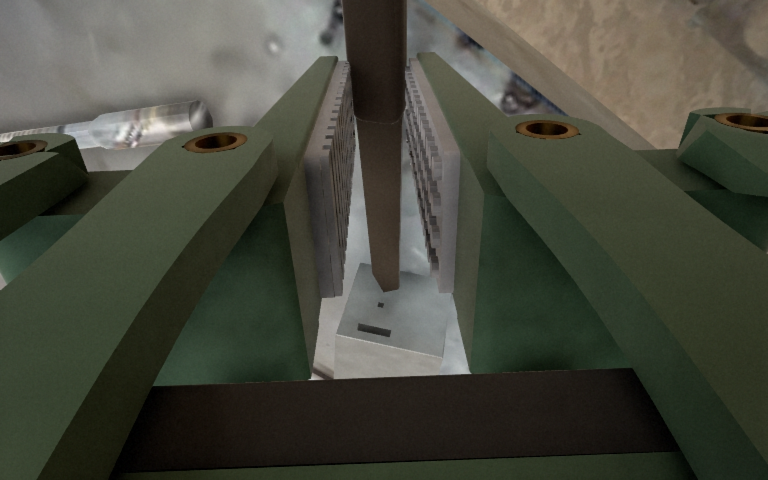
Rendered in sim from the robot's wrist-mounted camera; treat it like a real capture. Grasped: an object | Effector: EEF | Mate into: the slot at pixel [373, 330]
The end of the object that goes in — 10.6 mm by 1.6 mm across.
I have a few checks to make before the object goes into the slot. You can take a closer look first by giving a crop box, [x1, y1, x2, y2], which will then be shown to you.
[300, 180, 480, 360]
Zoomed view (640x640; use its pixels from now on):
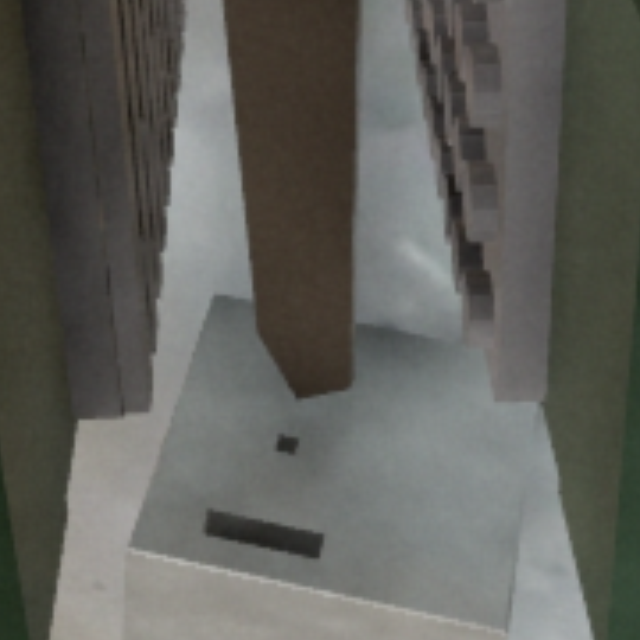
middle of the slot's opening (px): x=263, y=534
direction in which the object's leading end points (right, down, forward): [0.03, 0.69, 0.72]
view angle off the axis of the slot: 38°
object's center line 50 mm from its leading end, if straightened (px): x=359, y=16
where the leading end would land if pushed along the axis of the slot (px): x=304, y=412
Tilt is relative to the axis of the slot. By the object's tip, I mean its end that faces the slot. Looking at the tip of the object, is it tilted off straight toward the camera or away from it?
Away
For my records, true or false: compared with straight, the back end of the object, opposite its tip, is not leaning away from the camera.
True
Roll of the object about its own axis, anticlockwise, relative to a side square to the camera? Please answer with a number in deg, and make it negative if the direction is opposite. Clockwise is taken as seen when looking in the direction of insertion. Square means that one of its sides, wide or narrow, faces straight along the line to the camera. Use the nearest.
-19
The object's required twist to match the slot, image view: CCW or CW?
CCW
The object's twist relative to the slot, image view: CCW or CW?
CW
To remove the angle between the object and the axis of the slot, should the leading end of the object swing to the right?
no
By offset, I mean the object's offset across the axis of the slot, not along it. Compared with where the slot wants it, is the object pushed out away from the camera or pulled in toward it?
Pushed out
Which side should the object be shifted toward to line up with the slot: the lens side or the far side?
the lens side
